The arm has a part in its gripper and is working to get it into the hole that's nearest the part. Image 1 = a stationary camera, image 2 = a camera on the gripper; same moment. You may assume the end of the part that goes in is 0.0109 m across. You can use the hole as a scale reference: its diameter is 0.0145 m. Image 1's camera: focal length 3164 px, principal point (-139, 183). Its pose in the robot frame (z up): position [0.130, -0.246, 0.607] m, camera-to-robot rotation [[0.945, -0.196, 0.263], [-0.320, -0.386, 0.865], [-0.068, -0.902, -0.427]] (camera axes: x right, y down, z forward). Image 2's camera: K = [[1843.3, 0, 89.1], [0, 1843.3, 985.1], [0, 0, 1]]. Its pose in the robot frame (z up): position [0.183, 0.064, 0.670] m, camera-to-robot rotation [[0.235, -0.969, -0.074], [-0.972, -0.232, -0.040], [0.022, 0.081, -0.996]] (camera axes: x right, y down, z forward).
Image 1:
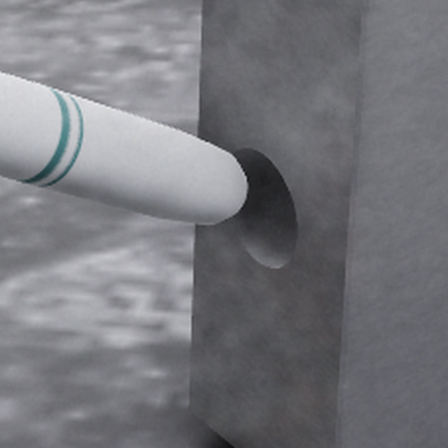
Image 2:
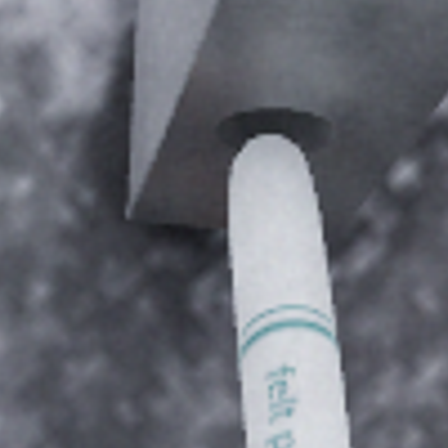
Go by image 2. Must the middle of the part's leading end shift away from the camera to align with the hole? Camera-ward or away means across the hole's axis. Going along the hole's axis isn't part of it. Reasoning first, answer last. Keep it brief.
Image 2: leading end at (266, 153), hole at (275, 132)
Image 1: leading end at (230, 193), hole at (260, 208)
Let g be the gap along the axis, d the offset away from image 2's camera, and s the offset to the right in image 2
s ≈ -0.9 mm
In image 2 it looks 2.2 mm out along the axis: 0.94 g + 0.35 d = 2.2
In image 1 it looks -2.7 mm across the axis (down is positive): 0.9 d + 0.43 s = -2.7
Solving: g = 3.3 mm, d = -2.6 mm
Answer: yes
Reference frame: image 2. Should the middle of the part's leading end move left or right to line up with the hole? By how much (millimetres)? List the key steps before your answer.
Leading end at (266, 153), hole at (275, 132)
Gap along the axis ≈ 3.3 mm
Pushed straight in, it lands at (268, 124)
Its miss has a component of 7.4 px left
Scale that way ≈ 8.46 px/mm
Offset = 7.4 / 8.46 = 0.9 mm
Answer: 0.9 mm right
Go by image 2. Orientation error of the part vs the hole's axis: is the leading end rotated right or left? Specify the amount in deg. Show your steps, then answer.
Leading end at (266, 153)
30 mm back along its center line: (287, 343)
If it were straight, that would be at (253, 412)
The difference has a component of 30.3 px right
At about 8.71 px/mm, that's 30.3 / 8.71 = 3.5 mm
Its rear end leans asin(3.5 / 30) = 7° that way, so its leading end points left
Answer: 7 degrees left
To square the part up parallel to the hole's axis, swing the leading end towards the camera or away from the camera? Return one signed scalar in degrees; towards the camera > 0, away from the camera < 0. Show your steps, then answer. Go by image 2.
If it were straight, the part would be seen about 70° from end-on
It's seen about 40° from end-on
Its rear end leans 70 - 40 = 30° towards the camera, so its leading end points away from the camera
Answer: 30
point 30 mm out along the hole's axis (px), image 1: (43, 279)
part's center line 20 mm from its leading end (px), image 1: (111, 156)
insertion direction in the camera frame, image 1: [0.87, -0.27, 0.42]
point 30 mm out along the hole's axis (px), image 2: (261, 389)
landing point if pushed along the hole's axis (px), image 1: (253, 185)
